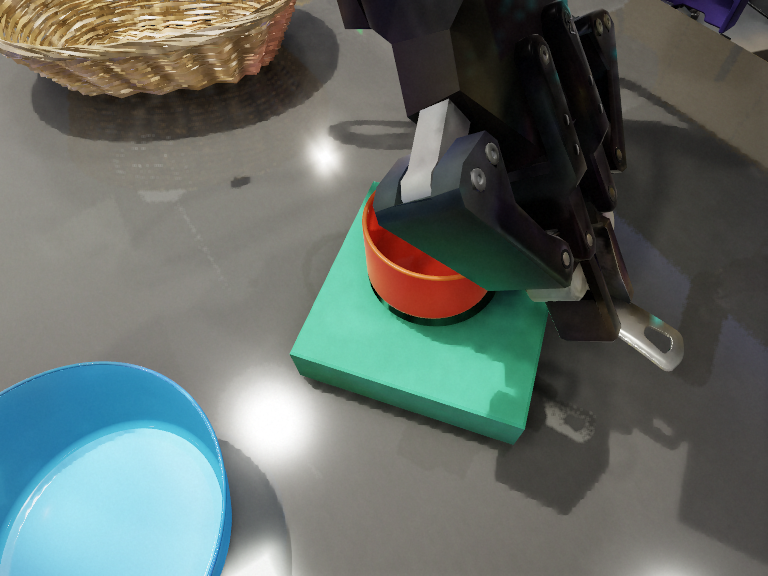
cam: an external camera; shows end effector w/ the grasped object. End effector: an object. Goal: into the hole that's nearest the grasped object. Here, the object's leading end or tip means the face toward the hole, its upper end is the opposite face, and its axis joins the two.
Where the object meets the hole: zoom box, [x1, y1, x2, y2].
[300, 120, 570, 390]
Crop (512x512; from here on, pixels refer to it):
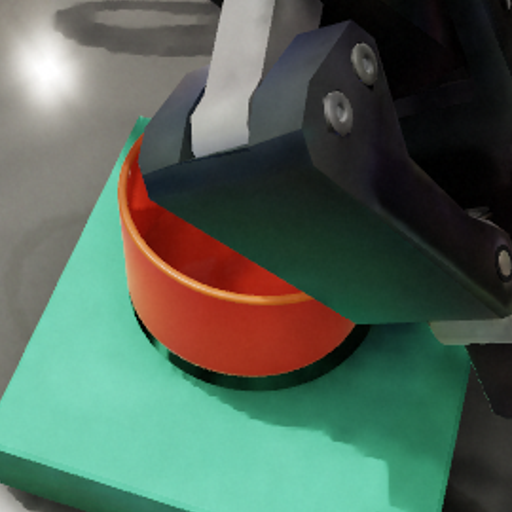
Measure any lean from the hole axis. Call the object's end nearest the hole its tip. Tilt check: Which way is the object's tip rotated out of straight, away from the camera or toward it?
The tip is rotated 4.5° toward the camera.
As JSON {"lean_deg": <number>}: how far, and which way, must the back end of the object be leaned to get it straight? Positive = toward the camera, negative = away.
{"lean_deg": 4.5}
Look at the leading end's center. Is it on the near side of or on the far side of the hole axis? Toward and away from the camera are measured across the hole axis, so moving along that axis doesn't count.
Near side
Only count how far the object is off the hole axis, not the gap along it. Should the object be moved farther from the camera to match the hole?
Yes
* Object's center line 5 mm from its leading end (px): (245, 266)
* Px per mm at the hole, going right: 3.9
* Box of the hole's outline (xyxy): [128, 178, 381, 391]
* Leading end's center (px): (243, 279)
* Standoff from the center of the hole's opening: 4.0 mm
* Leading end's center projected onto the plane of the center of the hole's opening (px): (243, 288)
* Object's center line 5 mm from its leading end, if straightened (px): (244, 267)
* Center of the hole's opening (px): (253, 277)
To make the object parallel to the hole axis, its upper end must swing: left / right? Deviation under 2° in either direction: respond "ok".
Left
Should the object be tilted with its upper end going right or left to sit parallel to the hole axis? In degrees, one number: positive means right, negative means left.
-3.2
